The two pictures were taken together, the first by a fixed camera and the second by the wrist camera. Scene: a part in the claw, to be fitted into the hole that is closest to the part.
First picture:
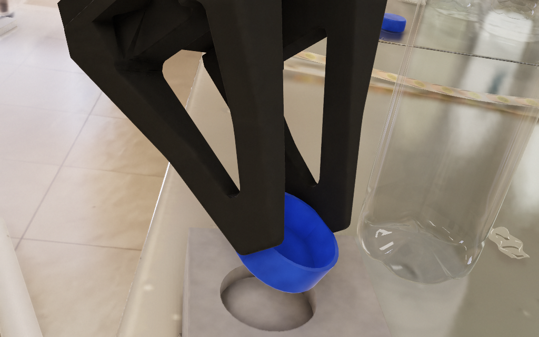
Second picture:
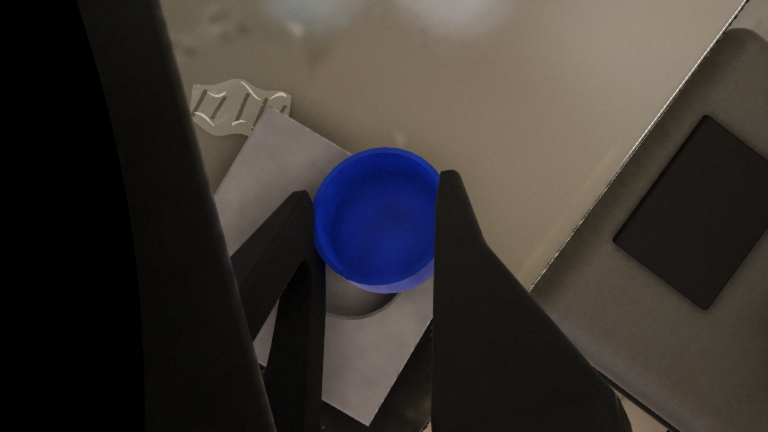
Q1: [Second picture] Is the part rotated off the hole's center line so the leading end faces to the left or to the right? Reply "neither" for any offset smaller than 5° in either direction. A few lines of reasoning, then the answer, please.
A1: Leading end at [390, 229]
10 mm back along its center line: [380, 215]
If it were straight, that would be at [392, 230]
The difference has a component of 12.4 px to the left
At about 4.86 px/mm, that's 12.4 / 4.86 = 2.6 mm
Its back end leans asin(2.6 / 10) = 15° that way, so its leading end points to the right
=> right
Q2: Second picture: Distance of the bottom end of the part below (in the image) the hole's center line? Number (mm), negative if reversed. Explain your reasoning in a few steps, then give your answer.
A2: Leading end at [390, 229], hole at [350, 257]
Gap along the axis ≈ 26.4 mm
Pushed straight in, it lands at [385, 226]
Its miss has a component of 31.0 px toward the top of the picture
Scale that way ≈ 3.92 px/mm
Offset = 31.0 / 3.92 = 7.9 mm
=> -7.9
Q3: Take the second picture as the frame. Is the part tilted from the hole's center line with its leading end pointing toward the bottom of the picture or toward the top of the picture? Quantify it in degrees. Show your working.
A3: Leading end at [390, 229]
10 mm back along its center line: [380, 215]
If it were straight, that would be at [392, 230]
The difference has a component of 14.4 px toward the top of the picture
At about 4.87 px/mm, that's 14.4 / 4.87 = 3.0 mm
Its back end leans asin(3.0 / 10) = 17° that way, so its leading end points toward the bottom of the picture
=> 17° down
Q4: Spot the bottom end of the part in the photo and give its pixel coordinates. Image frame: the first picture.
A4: [274, 253]
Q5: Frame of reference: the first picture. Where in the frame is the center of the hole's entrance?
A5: [268, 294]
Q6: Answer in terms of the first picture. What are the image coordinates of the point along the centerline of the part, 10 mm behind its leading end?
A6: [292, 230]
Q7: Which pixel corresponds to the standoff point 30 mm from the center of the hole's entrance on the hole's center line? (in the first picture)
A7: [283, 220]
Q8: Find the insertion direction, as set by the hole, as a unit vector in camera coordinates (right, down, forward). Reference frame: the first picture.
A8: [-0.15, 0.85, 0.50]
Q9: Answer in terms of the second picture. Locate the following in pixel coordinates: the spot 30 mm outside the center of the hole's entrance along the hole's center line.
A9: [348, 266]
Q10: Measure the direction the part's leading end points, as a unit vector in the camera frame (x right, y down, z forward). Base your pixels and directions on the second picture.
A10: [0.22, 0.29, 0.93]
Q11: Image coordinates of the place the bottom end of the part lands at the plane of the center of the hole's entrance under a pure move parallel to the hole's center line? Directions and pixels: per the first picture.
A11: [260, 320]
